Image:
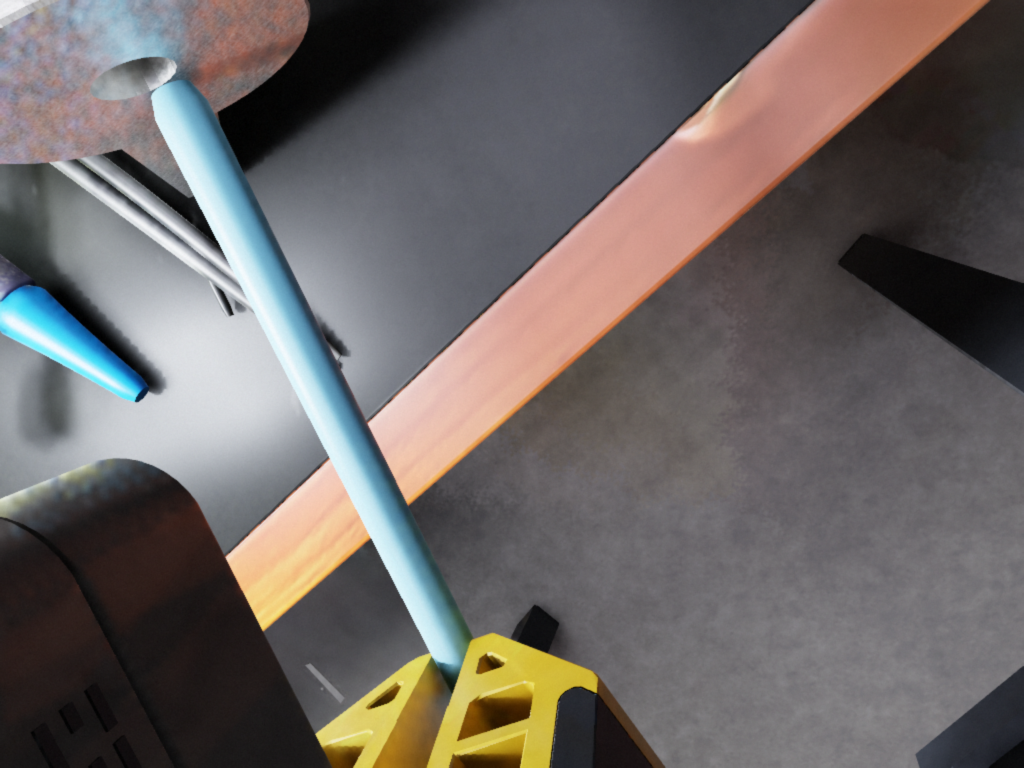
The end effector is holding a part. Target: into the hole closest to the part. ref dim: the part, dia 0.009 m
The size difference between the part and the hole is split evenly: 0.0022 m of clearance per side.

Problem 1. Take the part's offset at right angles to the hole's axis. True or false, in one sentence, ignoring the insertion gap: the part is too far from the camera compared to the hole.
True, it is too far from the camera.

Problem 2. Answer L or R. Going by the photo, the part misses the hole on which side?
R
